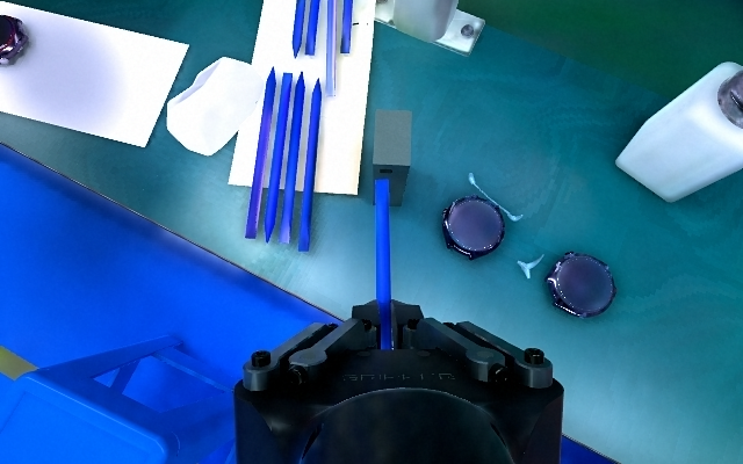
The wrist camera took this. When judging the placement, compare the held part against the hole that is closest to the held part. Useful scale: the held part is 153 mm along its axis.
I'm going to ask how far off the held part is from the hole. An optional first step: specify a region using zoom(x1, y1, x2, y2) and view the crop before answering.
zoom(320, 140, 440, 260)
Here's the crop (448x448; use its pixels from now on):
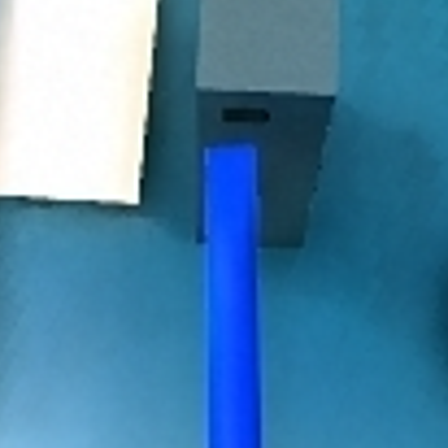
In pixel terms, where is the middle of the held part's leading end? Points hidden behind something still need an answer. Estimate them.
[230, 147]
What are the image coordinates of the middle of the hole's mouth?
[243, 115]
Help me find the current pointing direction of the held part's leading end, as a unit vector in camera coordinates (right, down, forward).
[0.00, -0.94, 0.33]
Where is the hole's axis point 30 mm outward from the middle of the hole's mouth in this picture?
[235, 284]
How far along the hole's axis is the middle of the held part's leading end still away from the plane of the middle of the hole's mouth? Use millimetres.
8 mm
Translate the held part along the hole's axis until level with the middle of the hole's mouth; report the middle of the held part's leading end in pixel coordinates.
[233, 100]
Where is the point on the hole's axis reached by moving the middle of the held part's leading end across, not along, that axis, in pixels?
[241, 161]
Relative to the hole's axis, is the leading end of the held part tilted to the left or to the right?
Left
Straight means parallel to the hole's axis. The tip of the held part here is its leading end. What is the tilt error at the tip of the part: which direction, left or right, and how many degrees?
Left, 3°
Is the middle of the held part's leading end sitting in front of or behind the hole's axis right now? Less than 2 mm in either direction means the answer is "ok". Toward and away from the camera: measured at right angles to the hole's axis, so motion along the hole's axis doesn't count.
In front
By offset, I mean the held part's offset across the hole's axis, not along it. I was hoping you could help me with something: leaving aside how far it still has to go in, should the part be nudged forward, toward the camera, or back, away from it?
back
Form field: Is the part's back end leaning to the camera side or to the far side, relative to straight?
The back end leans 5° to the camera side.
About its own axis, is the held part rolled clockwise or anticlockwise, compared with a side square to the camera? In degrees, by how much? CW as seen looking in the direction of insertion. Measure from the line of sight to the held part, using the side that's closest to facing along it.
Can't tell exactly from this view: somewhere between 19° clockwise and 22° anticlockwise. I'd look again from closer, or from another side.
